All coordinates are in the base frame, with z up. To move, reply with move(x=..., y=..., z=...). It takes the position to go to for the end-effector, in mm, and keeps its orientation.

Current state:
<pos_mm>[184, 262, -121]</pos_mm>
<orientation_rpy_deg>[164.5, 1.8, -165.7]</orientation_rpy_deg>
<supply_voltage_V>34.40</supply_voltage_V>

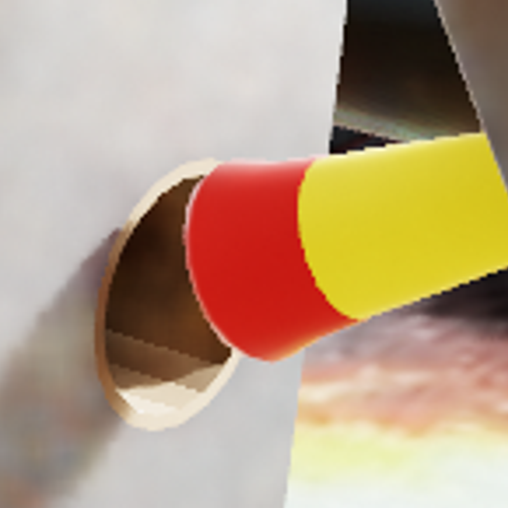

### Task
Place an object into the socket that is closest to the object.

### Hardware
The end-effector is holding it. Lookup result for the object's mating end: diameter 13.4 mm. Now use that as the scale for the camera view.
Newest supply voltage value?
34.40 V
